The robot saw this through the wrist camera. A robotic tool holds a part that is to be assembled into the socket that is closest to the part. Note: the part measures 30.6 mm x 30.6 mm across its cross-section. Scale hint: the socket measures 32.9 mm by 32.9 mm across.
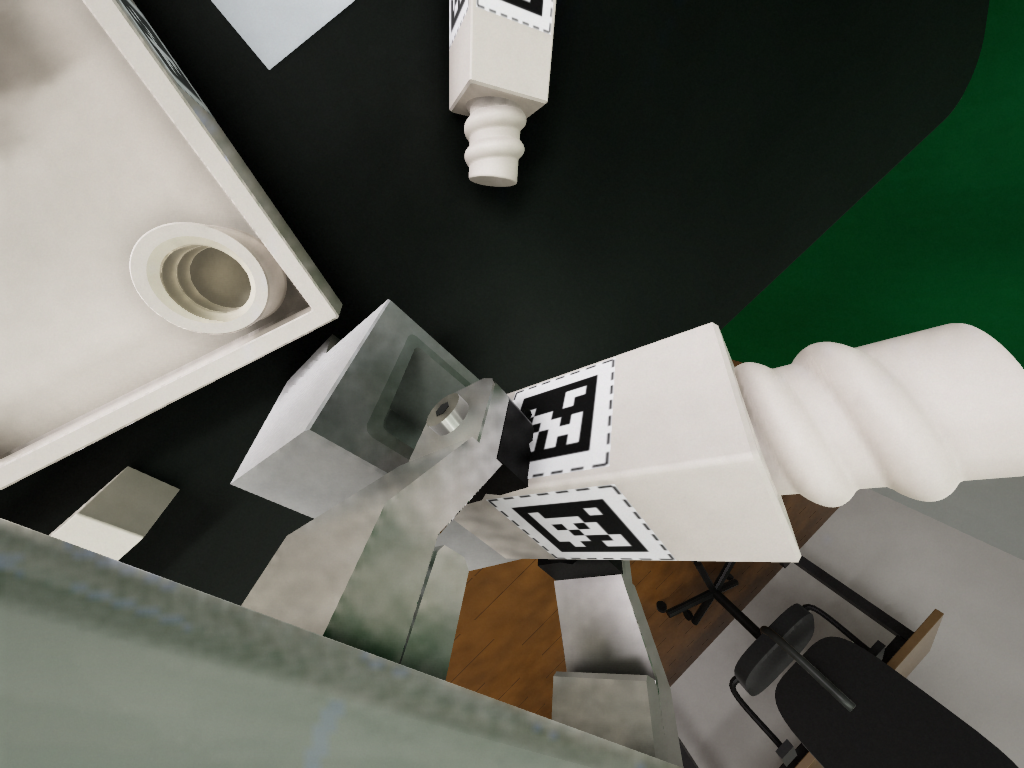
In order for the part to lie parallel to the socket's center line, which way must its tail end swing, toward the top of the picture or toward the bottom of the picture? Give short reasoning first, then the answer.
Leading end at (487, 479)
50 mm back along its center line: (679, 447)
If it were straight, that would be at (668, 408)
The difference has a component of 33.8 px toward the bottom of the picture
At about 5.15 px/mm, that's 33.8 / 5.15 = 6.6 mm
Its tail end leans asin(6.6 / 50) = 8° that way, so its leading end points toward the top of the picture
Final answer: Up

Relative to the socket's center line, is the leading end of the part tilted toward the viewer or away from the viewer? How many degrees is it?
Away, 7°

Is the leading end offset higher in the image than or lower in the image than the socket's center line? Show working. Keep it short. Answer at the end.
Leading end at (487, 479), socket at (444, 413)
Gap along the axis ≈ 6.9 mm
Pushed straight in, it lands at (469, 486)
Its miss has a component of 76.6 px toward the bottom of the picture
Scale that way ≈ 3.44 px/mm
Offset = 76.6 / 3.44 = 22.3 mm
Final answer: Lower

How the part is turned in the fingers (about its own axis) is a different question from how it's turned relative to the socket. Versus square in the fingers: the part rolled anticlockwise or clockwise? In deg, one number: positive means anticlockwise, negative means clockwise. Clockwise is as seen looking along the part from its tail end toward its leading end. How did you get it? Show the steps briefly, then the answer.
Across its leading end, its midline runs from (469, 533) to (502, 436)
Square in the fingers, that would run from (470, 533) to (502, 436)
So it's rolled about 1° clockwise
Final answer: -1

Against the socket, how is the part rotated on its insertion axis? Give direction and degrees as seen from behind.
Clockwise 6°

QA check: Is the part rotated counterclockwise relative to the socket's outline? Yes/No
No

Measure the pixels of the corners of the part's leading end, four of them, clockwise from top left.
(471, 405), (529, 464), (505, 559), (426, 501)

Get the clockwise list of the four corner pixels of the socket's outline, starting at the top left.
(416, 345), (486, 404), (474, 487), (380, 428)
